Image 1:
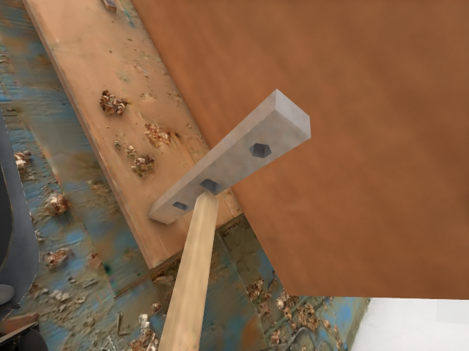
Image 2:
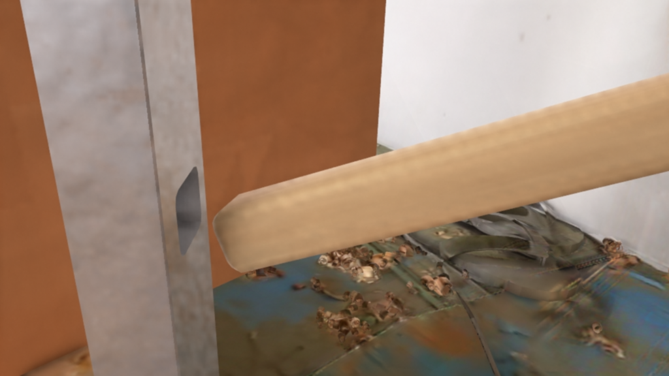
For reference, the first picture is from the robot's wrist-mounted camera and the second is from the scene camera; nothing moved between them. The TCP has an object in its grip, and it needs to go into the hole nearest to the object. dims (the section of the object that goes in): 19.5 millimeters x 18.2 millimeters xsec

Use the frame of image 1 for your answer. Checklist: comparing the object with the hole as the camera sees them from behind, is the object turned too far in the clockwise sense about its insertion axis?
Yes
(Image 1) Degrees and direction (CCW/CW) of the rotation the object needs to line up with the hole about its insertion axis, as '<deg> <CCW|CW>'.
8 CCW
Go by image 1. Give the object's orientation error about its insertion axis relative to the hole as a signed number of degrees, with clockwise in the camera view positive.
8°
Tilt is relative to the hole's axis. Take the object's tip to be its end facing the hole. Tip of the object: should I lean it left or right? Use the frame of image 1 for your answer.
Right.
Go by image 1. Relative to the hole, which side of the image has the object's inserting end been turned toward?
Left
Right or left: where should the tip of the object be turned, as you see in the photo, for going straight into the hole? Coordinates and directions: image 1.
right
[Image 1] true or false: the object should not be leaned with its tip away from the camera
true
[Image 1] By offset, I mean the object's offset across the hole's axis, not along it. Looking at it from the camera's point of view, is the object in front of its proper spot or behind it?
behind
